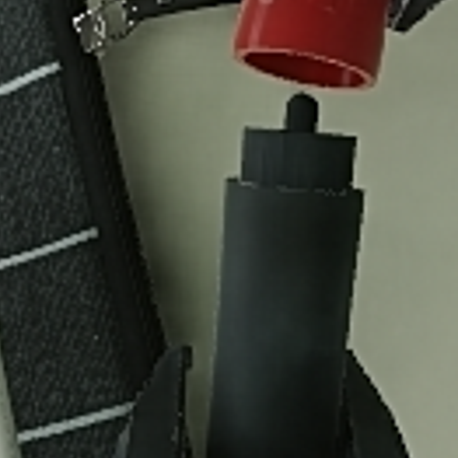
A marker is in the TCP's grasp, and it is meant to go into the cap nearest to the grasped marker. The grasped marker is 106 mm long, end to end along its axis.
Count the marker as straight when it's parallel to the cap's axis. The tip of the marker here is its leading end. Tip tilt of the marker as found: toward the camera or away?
As found, the tip is tilted 10° toward the camera.

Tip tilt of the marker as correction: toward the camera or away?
As correction, the tip should be tilted 10° away from the camera.

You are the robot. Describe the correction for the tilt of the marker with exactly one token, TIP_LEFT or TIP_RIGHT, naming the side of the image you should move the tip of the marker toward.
TIP_RIGHT

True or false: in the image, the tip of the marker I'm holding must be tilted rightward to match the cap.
True
